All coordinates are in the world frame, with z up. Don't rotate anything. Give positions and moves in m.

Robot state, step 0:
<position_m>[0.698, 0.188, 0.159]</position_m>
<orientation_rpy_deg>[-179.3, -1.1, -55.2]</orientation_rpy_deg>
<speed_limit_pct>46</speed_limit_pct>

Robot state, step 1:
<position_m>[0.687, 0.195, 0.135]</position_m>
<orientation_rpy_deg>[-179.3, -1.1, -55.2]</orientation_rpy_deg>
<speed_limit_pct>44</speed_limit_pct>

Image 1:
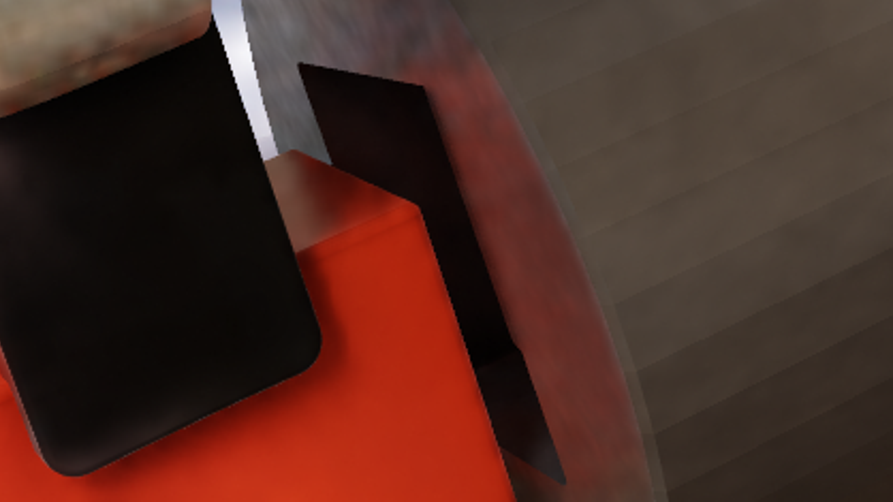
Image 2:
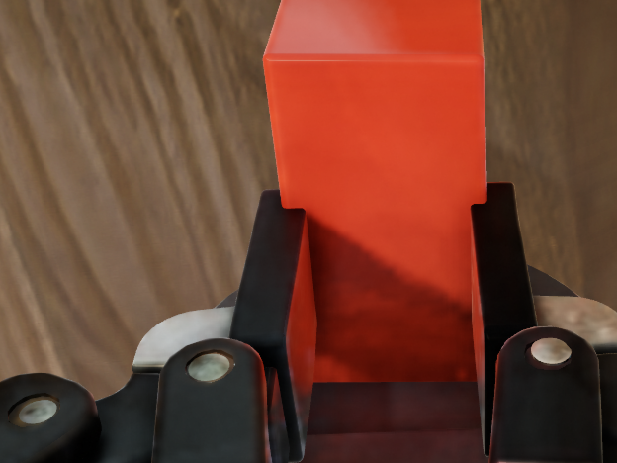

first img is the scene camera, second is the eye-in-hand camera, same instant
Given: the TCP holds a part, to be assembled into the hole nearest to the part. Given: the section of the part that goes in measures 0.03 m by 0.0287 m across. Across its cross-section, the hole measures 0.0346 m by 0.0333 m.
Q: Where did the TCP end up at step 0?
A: [0.698, 0.188, 0.159]
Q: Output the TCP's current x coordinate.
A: 0.687
